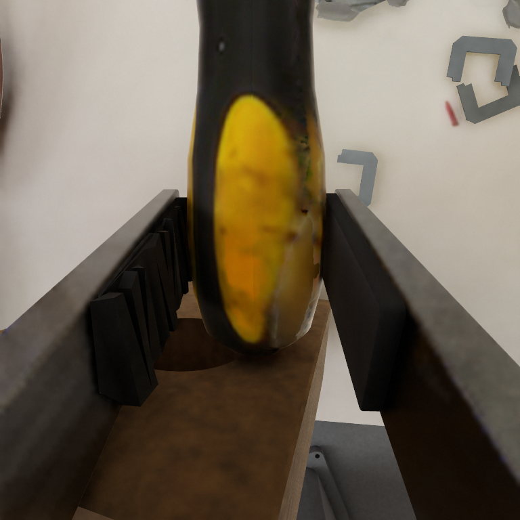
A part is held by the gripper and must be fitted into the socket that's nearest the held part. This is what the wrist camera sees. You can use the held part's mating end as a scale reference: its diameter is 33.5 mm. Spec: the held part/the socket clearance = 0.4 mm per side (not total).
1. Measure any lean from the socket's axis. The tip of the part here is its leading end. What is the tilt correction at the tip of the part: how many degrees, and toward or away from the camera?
7° toward the camera
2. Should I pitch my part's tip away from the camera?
No.
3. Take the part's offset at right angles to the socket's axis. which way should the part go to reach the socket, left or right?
left
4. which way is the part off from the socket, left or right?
right
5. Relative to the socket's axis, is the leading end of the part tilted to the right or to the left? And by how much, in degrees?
4° right
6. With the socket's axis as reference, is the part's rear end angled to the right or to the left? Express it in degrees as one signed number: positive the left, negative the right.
+4
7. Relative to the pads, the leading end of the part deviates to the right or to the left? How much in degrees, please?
1° left
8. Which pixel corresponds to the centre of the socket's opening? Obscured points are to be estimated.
(186, 340)
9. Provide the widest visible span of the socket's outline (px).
129
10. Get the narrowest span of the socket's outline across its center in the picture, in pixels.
53
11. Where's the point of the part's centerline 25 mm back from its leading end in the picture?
(258, 256)
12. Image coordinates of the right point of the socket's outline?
(248, 342)
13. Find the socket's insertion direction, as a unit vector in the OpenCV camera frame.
[-0.08, 0.98, 0.18]
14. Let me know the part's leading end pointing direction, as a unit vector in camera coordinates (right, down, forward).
[-0.01, 0.95, 0.31]
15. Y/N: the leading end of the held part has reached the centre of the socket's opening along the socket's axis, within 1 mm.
Yes
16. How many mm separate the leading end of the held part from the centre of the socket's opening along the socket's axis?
1 mm
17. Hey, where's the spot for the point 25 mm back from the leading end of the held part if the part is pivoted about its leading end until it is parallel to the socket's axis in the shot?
(264, 253)
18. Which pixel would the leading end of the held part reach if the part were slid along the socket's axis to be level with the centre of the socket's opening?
(257, 344)
